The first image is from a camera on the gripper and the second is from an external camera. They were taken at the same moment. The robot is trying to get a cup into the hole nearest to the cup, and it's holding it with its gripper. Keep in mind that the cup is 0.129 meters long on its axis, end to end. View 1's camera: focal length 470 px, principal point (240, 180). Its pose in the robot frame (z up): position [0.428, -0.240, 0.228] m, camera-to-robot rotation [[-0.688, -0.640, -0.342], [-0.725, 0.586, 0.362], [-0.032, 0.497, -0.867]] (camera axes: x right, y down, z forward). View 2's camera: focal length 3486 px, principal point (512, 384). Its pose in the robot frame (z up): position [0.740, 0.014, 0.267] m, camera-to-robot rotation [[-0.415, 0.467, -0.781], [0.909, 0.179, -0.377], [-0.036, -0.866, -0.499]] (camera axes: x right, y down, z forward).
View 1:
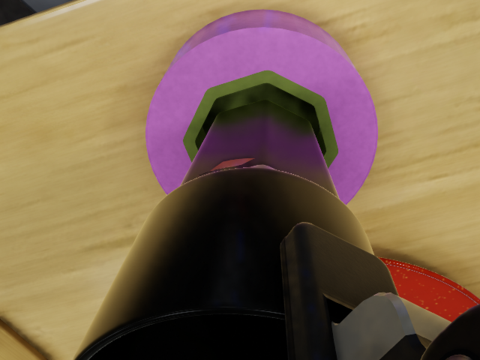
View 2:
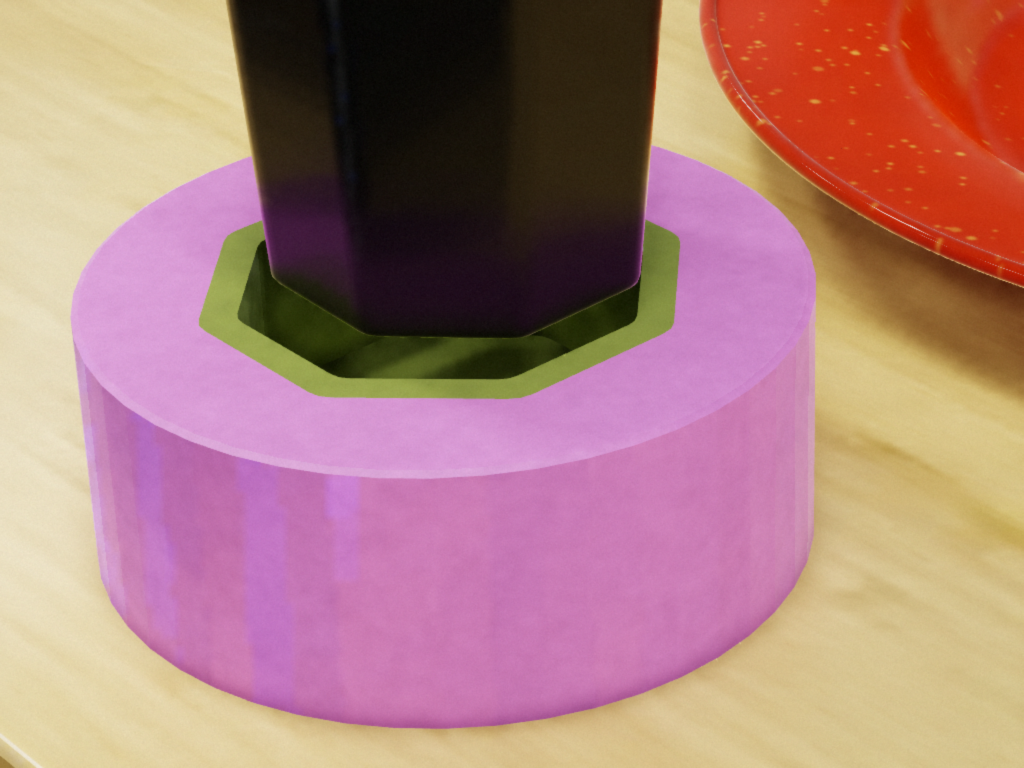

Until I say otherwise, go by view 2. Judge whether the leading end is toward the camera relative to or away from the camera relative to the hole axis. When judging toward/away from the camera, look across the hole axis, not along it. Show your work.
View 2: leading end at (460, 247), hole at (443, 280)
View 1: leading end at (259, 156), hole at (260, 146)
Let g be the gap along the axis, d the offset away from view 2's camera, and s the offset to the right in view 2
s ≈ 2.7 mm
In view 2 it looks 4.4 mm out along the axis: 0.88 g + 0.47 d = 4.4
In view 1 it looks -0.4 mm across the axis (right is positive): 0.93 d - 0.37 s = -0.4
Solving: g = 4.7 mm, d = 0.6 mm
Answer: Away
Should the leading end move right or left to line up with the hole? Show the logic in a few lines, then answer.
Leading end at (460, 247), hole at (443, 280)
Gap along the axis ≈ 4.6 mm
Pushed straight in, it lands at (462, 277)
Its miss has a component of 19.5 px right
Scale that way ≈ 7.22 px/mm
Offset = 19.5 / 7.22 = 2.7 mm
Answer: Left
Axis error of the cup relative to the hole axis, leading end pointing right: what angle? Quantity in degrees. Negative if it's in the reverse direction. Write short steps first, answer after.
Leading end at (460, 247)
30 mm back along its center line: (453, 52)
If it were straight, that would be at (451, 48)
The difference has a component of 1.9 px right
At about 7.49 px/mm, that's 1.9 / 7.49 = 0.3 mm
Its rear end leans asin(0.3 / 30) = 1° that way, so its leading end points left
Answer: -1
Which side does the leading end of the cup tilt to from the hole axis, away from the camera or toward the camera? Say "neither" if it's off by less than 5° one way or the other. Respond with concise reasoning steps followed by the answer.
If it were straight, the cup would be seen about 62° from end-on
It's seen about 60° from end-on
Its rear end leans 62 - 60 = 2° toward the camera, so its leading end points away from the camera
Answer: neither
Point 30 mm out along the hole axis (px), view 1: (261, 180)
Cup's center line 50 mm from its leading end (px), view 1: (255, 221)
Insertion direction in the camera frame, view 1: [0.03, -0.50, 0.87]
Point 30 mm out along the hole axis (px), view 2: (432, 83)
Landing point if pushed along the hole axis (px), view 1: (259, 152)
